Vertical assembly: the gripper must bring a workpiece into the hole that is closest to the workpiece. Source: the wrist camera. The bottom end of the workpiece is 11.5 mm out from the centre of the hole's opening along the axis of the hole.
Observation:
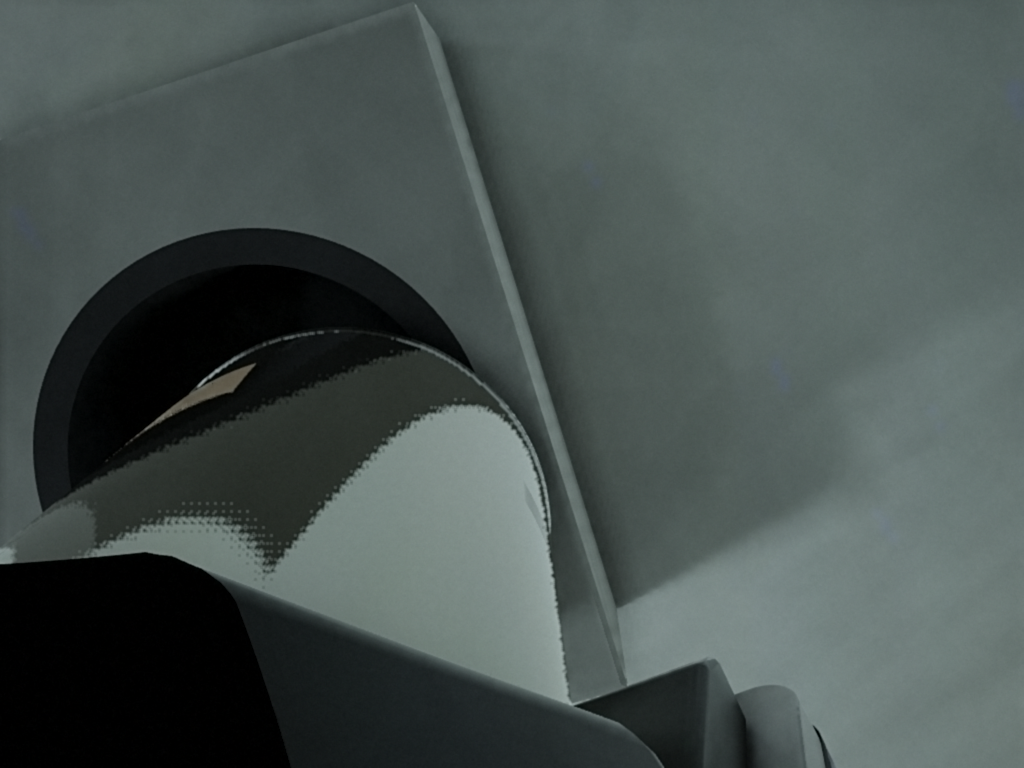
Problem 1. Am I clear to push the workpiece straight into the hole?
No. Swing the workpiece's tail end 3 degrees to the left and 3 degrees toward the top of the picture, pivoting on its leading end. Move the workpiece 18.4 mm to the left and 9.2 mm toward the top of the picture. Then slide it straight in.
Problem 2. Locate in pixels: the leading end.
(347, 527)
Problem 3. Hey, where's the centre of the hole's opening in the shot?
(262, 462)
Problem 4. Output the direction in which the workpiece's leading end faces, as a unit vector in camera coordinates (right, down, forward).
[-0.01, -0.21, 0.98]
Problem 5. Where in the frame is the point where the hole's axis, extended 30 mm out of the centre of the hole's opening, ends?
(215, 501)
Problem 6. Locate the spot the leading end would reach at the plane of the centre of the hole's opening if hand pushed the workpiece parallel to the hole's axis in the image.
(358, 510)
